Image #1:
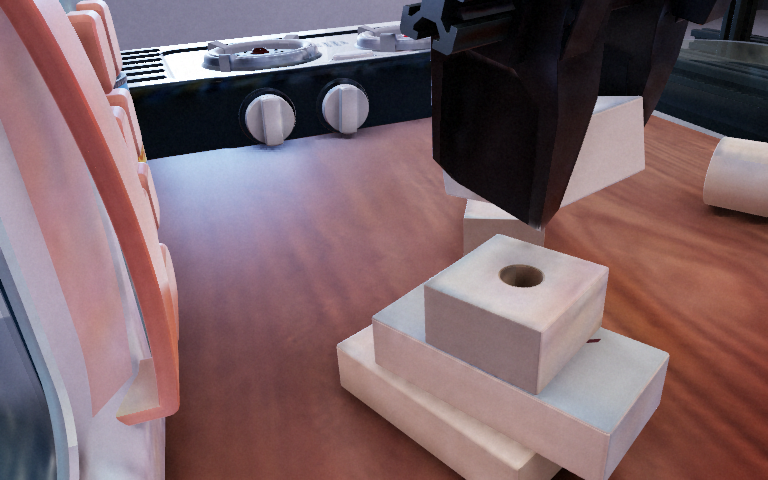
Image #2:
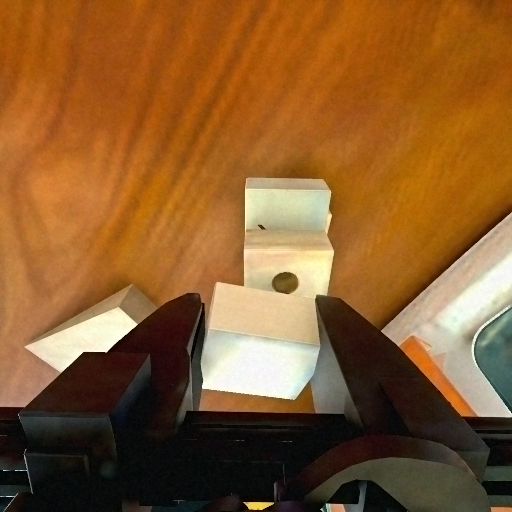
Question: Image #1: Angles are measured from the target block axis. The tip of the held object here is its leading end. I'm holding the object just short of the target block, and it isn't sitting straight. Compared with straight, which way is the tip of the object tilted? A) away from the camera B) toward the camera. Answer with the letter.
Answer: B

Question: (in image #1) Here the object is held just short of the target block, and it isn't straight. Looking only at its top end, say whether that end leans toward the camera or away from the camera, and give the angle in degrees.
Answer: Away from the camera, 5.1°

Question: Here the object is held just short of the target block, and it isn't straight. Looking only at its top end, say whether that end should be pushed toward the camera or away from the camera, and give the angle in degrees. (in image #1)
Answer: Toward the camera, 5.1°

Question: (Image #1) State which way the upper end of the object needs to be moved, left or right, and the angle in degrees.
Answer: Right, 8.6 degrees

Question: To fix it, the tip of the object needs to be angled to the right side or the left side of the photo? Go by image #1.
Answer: It needs to be angled to the left side.

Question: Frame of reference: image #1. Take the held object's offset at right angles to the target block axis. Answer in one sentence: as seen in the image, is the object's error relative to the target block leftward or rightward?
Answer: Its error is rightward.

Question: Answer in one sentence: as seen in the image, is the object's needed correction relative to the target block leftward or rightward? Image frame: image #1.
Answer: Its needed correction is leftward.

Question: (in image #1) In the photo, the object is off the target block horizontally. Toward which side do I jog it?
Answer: The left side

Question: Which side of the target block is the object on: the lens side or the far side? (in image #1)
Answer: the far side

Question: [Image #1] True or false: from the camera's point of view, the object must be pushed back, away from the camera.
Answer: False

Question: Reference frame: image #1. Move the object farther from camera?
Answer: No
